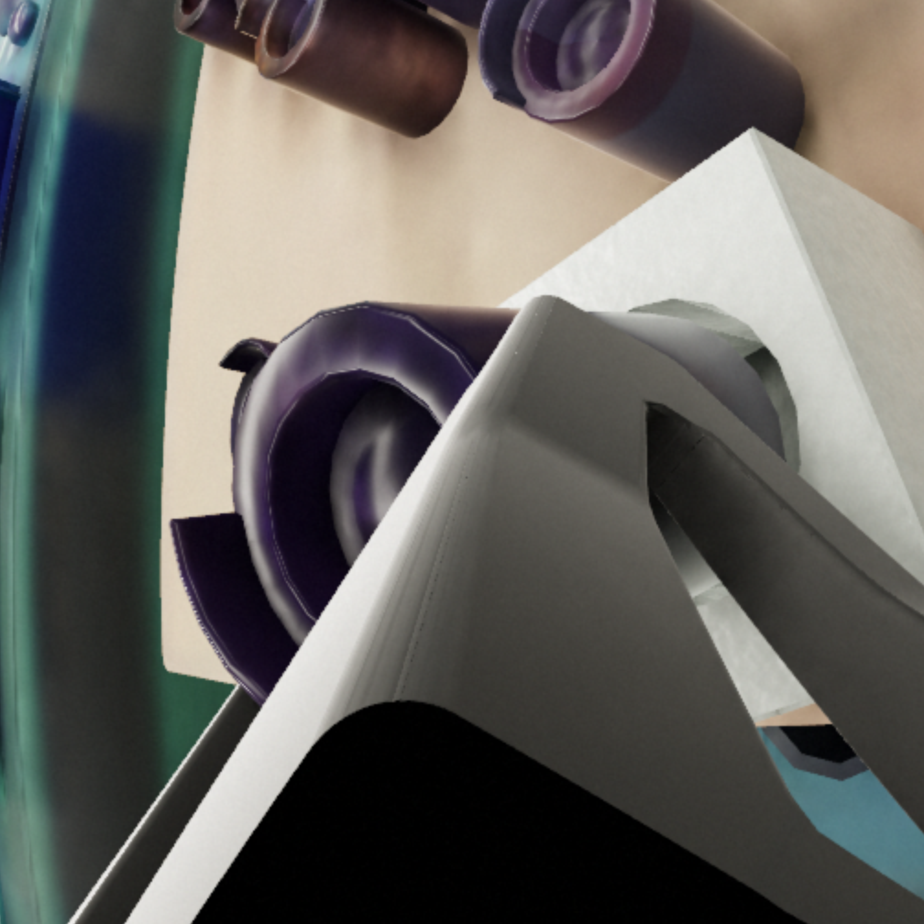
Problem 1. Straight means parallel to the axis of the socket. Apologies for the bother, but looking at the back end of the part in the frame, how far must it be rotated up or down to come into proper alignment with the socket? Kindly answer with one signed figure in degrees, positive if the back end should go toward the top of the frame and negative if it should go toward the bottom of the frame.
+9°

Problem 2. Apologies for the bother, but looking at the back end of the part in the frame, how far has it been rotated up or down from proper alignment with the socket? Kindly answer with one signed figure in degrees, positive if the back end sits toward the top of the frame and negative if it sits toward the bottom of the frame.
-9°

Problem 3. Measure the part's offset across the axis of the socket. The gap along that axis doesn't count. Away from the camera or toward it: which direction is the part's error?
Toward the camera.

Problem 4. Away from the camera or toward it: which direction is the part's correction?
Away from the camera.

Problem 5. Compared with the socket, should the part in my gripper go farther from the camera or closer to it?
It should go farther from the camera.

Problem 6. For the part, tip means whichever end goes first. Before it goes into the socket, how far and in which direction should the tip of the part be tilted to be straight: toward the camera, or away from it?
10° toward the camera

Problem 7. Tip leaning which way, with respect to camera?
Away from the camera.
